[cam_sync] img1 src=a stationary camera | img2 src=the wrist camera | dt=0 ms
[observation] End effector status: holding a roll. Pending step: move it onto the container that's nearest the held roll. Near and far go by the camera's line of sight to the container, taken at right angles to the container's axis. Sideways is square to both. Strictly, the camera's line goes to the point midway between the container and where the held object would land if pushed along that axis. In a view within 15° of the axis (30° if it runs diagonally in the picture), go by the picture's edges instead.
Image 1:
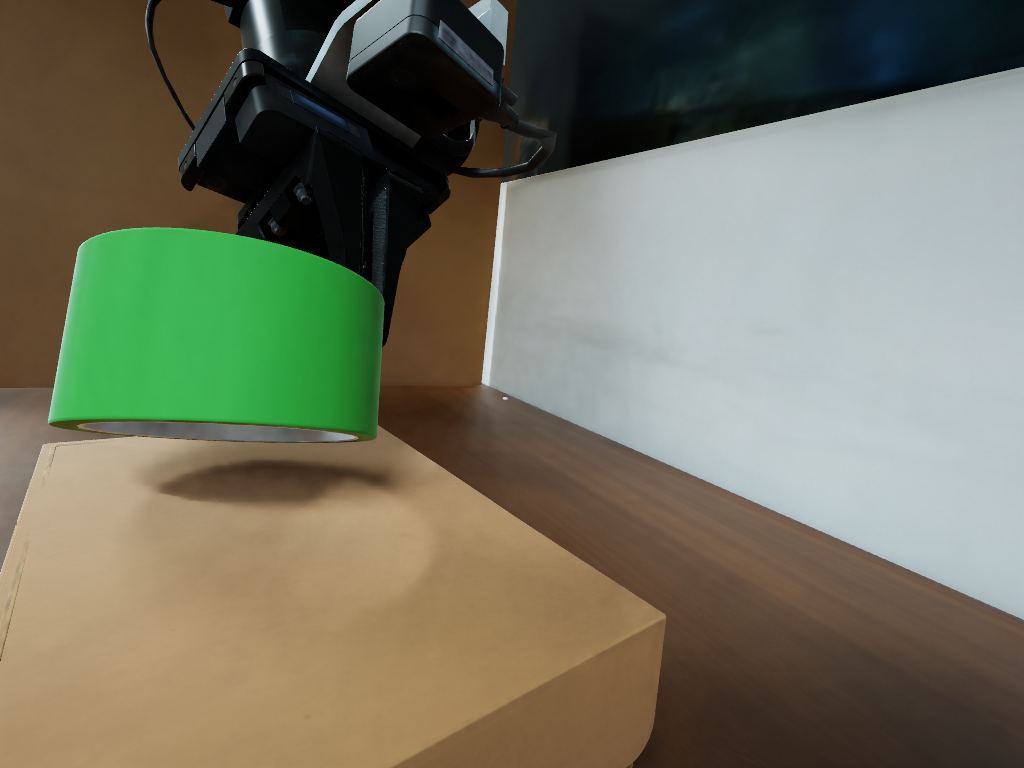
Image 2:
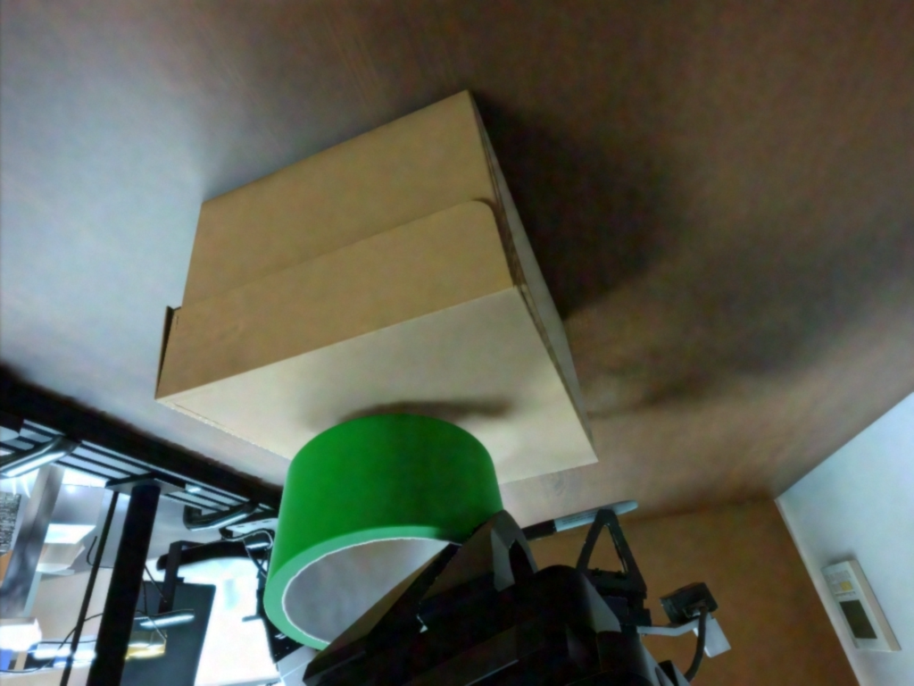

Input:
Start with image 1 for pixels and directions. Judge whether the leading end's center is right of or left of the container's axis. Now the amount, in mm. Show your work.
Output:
Leading end at (232, 434), container at (293, 511)
Gap along the axis ≈ 22.7 mm
Pushed straight on, it lands at (231, 499)
Its miss has a component of 62.0 px left
Scale that way ≈ 3.4 px/mm
Offset = 62.0 / 3.4 = 18.2 mm
Final answer: 18.2 mm left

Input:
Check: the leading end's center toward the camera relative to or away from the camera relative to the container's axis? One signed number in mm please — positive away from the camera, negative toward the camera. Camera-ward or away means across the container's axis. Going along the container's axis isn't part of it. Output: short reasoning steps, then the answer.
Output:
Image 1: leading end at (232, 434), container at (293, 511)
Image 2: leading end at (392, 487), container at (434, 441)
Let g be the gap along the axis, d the offset away from image 1's camera, and s the offset to the right in image 1
s ≈ -18.2 mm
In image 1 it looks 25.6 mm out along the axis: 0.9 g + 0.43 d + 0.02 s = 25.6
In image 2 it looks 17.7 mm out along the axis: 0.94 g - 0.35 d - 0.05 s = 17.7
Solving: g = 22.7 mm, d = 12.9 mm
Final answer: +12.9

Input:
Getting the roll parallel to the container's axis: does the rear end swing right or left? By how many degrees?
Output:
4° left

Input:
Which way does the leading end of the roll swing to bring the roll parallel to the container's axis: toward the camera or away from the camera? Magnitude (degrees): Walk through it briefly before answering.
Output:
If it were straight, the roll would be seen about 73° from end-on
It's seen about 94° from end-on
Its rear end leans 94 - 73 = 21° away from the camera, so its leading end points toward the camera
Final answer: 21° away

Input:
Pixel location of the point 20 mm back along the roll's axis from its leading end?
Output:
(239, 374)

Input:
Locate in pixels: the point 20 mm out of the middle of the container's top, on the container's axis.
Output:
(295, 453)

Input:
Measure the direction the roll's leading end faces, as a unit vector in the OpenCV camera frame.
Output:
[-0.01, 0.98, -0.18]

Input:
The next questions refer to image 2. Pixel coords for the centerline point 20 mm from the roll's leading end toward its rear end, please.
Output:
(393, 528)

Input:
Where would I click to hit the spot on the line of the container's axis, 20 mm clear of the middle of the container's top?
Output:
(438, 482)

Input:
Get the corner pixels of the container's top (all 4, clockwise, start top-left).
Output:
(147, 403), (518, 286), (600, 463), (398, 507)

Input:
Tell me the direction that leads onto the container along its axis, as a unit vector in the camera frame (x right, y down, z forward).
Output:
[-0.11, -0.85, 0.52]

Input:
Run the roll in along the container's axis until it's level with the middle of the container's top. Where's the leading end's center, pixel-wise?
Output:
(390, 438)
